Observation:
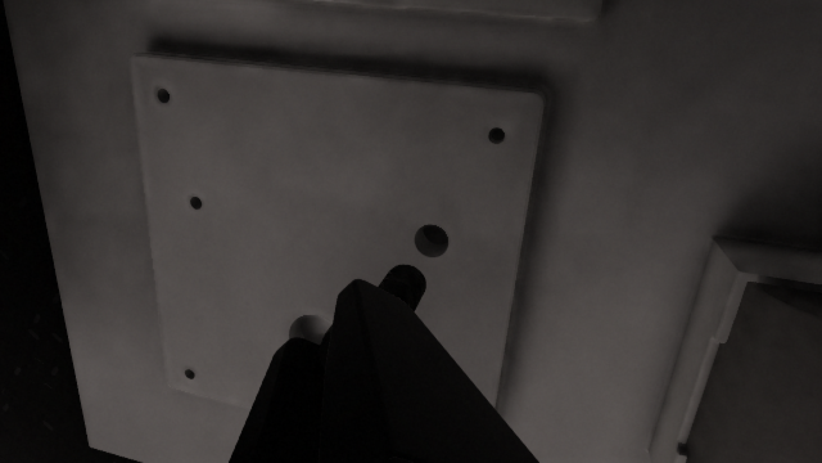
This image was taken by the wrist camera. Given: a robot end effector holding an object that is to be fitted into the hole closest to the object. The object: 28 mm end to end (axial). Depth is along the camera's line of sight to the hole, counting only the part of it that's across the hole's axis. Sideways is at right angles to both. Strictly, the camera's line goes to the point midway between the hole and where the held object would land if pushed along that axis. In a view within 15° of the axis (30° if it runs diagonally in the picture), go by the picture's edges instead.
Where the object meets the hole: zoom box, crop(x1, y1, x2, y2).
crop(330, 170, 520, 360)
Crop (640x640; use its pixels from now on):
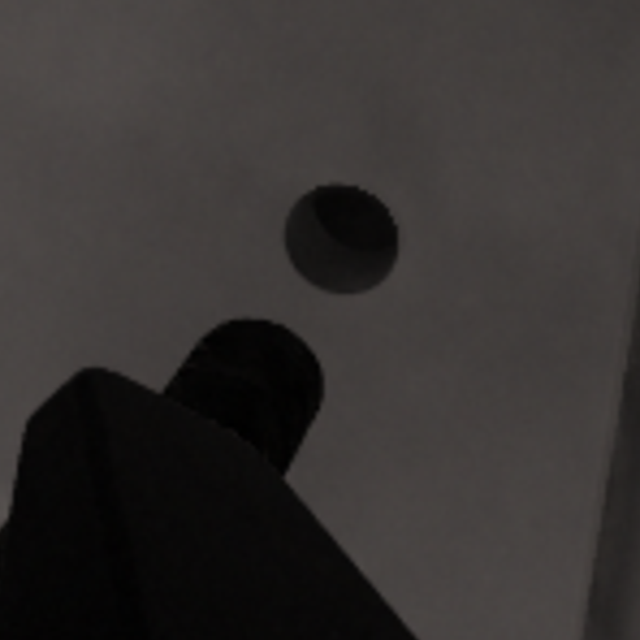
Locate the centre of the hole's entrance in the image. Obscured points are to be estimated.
(341, 239)
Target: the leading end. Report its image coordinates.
(257, 377)
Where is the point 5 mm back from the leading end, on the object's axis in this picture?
(234, 414)
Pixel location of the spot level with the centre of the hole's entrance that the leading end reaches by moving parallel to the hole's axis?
(369, 195)
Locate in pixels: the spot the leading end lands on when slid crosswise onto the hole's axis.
(222, 431)
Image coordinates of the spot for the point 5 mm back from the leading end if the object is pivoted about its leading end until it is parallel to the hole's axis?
(234, 415)
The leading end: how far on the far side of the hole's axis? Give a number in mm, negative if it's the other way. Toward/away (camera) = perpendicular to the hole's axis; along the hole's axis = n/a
-4.4
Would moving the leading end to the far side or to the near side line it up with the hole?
far side
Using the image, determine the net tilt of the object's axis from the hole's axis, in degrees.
1
